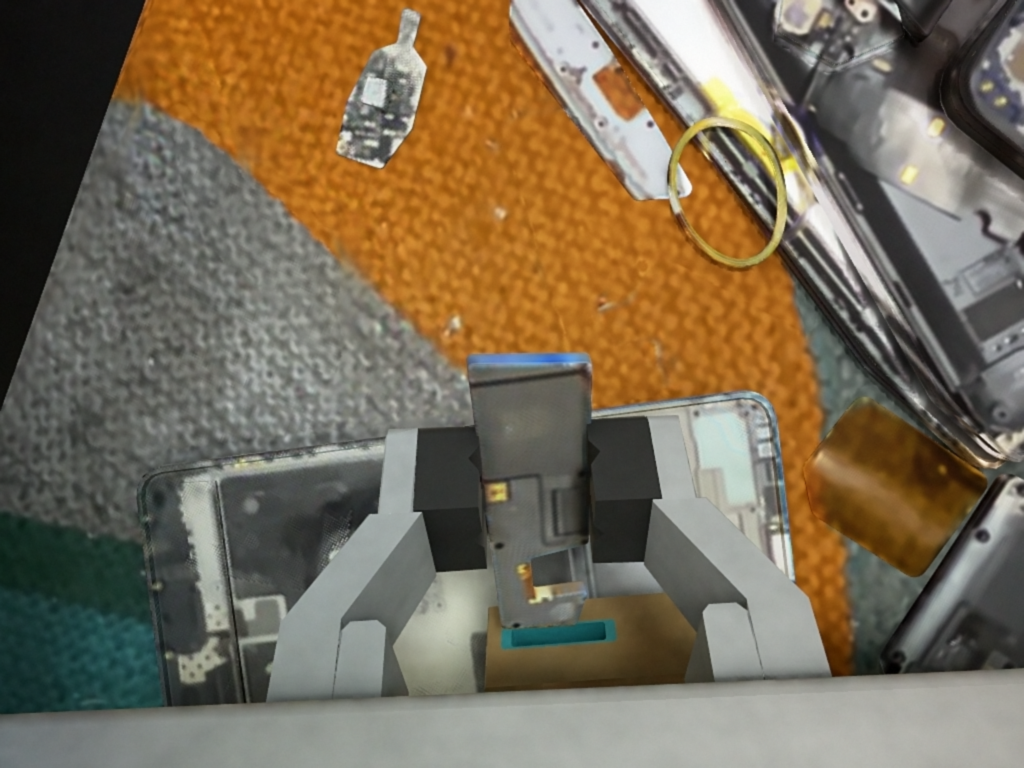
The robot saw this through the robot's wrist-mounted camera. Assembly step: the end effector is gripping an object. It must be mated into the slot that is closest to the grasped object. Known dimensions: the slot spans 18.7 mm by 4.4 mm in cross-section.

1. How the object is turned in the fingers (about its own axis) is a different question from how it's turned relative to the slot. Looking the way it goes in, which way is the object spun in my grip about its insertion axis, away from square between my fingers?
Counterclockwise
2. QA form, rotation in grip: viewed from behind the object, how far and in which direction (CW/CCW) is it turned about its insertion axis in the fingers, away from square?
5° CCW
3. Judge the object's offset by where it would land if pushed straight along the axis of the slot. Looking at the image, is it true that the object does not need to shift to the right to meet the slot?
No
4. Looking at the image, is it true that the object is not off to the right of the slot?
Yes
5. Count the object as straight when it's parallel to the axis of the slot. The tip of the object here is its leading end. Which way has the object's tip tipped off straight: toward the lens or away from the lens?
Away from the lens, by 6°.
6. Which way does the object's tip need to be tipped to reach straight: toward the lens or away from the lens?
Toward the lens, by 6°.
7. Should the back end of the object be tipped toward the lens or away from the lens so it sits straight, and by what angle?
Away from the lens, 6°
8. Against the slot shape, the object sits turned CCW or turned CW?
CCW
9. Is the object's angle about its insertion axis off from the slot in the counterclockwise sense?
Yes.
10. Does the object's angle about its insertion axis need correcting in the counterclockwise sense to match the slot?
No.
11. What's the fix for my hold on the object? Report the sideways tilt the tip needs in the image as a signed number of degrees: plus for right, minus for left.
5°
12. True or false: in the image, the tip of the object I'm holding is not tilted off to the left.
False
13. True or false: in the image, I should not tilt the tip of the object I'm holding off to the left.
True
